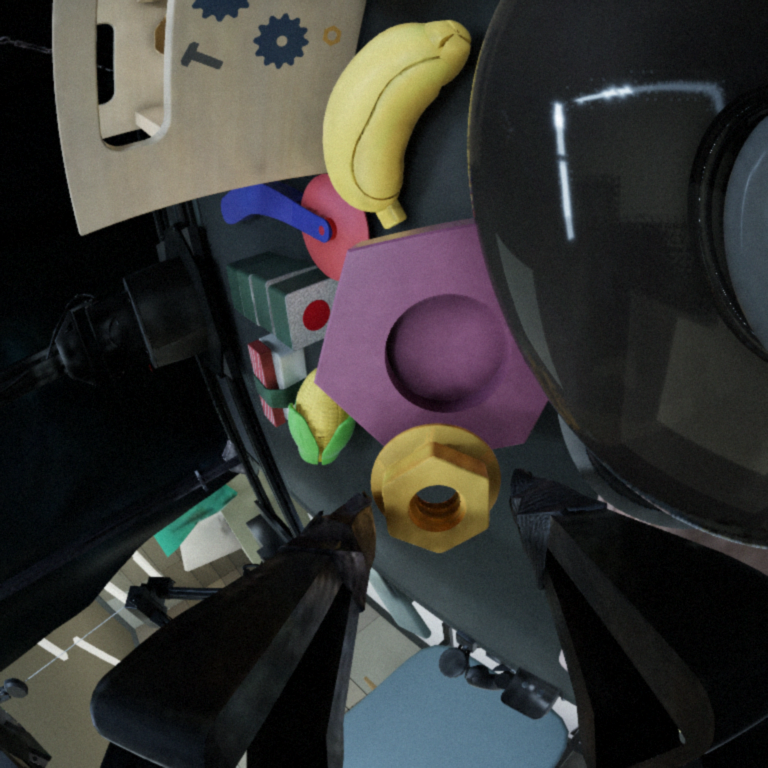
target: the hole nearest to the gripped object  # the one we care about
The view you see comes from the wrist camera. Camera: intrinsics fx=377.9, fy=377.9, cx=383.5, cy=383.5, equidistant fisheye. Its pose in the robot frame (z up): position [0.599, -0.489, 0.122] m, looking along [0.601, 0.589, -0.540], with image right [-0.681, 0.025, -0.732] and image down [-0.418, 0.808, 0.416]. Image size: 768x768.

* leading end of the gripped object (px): [435, 482]
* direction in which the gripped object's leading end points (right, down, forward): [0.10, -0.27, 0.96]
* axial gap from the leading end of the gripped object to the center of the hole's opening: 0.0225 m
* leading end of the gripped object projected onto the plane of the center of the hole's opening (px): [432, 435]

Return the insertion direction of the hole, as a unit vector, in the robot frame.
[0.68, 0.17, -0.71]

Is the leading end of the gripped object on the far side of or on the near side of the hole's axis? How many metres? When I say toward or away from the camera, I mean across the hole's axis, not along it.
far side, 0.0254 m

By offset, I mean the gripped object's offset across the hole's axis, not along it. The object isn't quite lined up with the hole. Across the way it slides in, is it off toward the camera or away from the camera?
away

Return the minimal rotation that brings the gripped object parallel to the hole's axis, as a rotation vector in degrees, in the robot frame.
[-8, -2, -8]

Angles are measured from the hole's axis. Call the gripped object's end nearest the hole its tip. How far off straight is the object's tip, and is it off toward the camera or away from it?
11°, away from the camera

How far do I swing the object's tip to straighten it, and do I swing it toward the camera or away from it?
11°, toward the camera

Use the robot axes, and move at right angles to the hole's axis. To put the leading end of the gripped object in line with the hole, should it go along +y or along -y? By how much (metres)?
-y, 0.0261 m
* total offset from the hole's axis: 0.0267 m
